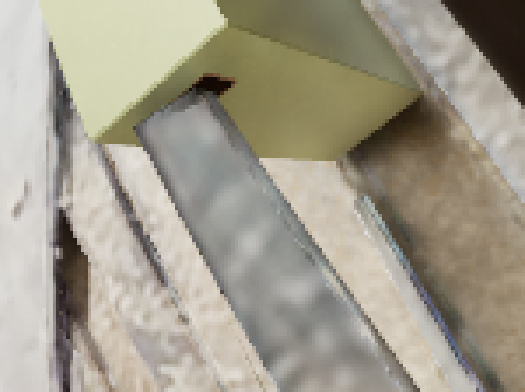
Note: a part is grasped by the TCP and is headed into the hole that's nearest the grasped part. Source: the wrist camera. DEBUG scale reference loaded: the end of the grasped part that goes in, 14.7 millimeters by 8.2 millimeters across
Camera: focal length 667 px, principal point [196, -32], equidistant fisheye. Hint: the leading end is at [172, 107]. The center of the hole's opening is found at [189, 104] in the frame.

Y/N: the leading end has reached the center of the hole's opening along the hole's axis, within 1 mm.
Yes

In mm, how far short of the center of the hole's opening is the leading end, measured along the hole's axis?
0.7 mm

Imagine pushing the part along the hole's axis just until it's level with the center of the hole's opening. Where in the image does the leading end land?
[170, 104]

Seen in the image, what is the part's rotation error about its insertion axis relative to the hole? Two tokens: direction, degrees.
clockwise 10

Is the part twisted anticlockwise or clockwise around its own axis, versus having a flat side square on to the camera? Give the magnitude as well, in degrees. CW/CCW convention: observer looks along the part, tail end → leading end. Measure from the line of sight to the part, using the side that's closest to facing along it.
Anticlockwise, 19°

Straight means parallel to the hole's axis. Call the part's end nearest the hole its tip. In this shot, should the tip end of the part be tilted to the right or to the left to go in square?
It should be tilted to the right.

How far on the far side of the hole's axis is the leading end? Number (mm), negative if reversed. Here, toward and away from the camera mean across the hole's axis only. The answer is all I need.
-3.6

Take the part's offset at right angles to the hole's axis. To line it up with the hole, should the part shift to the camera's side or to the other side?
the other side

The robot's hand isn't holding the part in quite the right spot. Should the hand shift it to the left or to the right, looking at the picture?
It should shift it to the right.

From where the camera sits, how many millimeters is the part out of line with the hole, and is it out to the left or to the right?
3.0 mm, to the left

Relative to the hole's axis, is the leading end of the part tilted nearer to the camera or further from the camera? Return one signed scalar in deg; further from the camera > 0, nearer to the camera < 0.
-2
